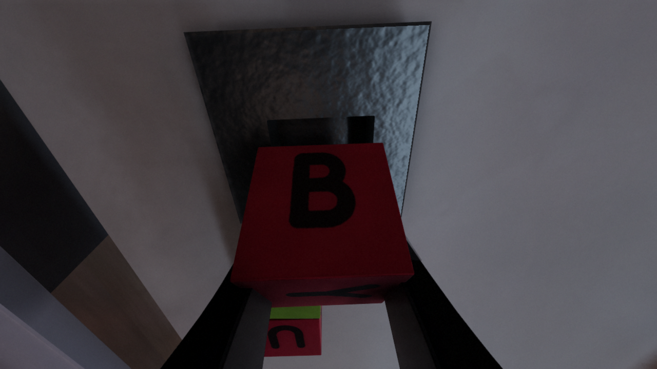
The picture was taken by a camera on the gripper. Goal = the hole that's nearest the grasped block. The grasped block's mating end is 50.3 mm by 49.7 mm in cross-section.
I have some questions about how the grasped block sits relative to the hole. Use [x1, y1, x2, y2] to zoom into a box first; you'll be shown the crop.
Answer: [170, 20, 490, 340]
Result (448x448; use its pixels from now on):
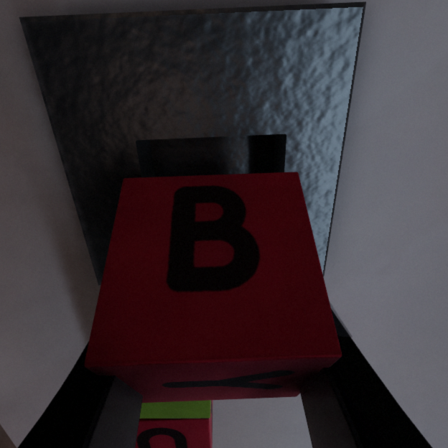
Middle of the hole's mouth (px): x=214, y=204
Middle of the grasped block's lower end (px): x=214, y=225
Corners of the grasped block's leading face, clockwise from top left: x=123, y=177, x=298, y=170, x=277, y=259, x=155, y=263
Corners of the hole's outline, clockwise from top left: x=135, y=140, x=286, y=133, x=279, y=257, x=156, y=262
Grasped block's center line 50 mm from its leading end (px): x=217, y=381
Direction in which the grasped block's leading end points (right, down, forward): [-0.03, -0.81, 0.58]
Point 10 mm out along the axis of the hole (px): x=214, y=217
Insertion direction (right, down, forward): [-0.02, -0.50, 0.87]
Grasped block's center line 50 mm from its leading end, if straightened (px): x=213, y=339
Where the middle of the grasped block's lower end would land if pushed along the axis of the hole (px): x=214, y=210
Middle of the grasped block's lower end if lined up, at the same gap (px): x=214, y=219
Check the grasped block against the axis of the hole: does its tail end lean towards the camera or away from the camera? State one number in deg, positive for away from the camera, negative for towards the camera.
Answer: 24
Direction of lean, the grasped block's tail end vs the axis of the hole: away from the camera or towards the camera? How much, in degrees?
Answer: Away, 24°
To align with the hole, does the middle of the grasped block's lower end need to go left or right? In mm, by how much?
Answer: Right, 0.1 mm
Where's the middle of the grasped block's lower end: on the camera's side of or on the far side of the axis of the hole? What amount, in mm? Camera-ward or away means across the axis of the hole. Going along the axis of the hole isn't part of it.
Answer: Far side, 2.5 mm
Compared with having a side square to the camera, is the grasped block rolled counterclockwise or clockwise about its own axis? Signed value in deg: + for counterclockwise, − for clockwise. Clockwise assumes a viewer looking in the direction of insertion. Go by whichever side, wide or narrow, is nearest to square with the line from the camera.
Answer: 1
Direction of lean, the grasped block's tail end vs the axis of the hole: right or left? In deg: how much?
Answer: Right, 1°
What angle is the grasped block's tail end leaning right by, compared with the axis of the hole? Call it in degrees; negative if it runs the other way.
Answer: 1
